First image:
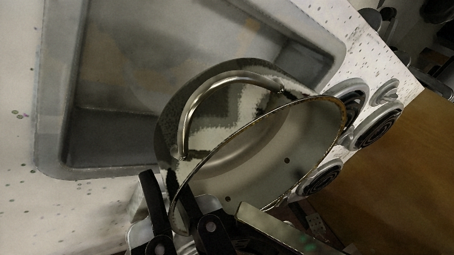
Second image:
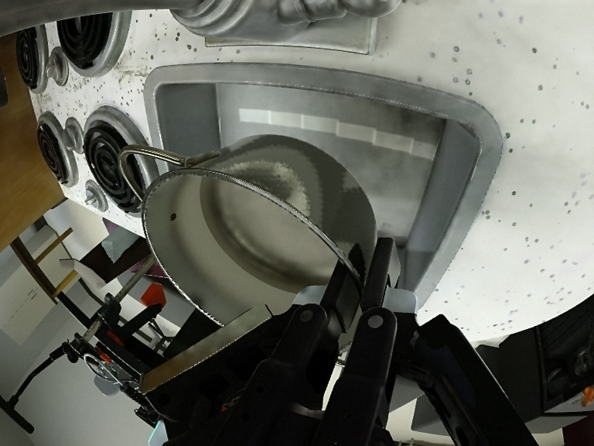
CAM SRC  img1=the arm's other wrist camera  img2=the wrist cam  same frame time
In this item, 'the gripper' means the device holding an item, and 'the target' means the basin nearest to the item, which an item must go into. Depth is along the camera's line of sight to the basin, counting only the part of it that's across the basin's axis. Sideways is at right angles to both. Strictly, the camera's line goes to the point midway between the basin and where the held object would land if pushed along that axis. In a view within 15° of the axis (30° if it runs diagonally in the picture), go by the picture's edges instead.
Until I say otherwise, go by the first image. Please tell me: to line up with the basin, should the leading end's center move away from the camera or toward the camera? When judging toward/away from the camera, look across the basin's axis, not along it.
Away
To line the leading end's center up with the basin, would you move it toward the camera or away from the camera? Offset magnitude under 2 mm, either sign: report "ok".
Away
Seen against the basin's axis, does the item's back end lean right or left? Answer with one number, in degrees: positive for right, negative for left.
1
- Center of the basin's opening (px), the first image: (224, 104)
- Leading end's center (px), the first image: (222, 119)
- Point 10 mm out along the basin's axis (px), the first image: (229, 111)
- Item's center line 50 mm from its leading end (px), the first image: (256, 165)
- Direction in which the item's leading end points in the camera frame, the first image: [-0.48, -0.65, 0.59]
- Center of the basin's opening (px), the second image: (282, 200)
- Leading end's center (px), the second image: (287, 216)
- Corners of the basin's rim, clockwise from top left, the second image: (151, 83), (488, 131), (403, 310), (185, 237)
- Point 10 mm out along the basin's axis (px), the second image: (276, 208)
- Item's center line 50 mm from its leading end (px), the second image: (248, 272)
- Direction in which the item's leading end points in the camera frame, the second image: [0.38, -0.59, 0.71]
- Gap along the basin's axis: 18 mm
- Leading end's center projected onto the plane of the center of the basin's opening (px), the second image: (298, 201)
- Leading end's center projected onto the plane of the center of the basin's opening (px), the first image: (212, 105)
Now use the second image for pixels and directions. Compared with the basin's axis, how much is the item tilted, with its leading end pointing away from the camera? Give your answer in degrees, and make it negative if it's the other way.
-1
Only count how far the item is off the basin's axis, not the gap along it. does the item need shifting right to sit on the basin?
no
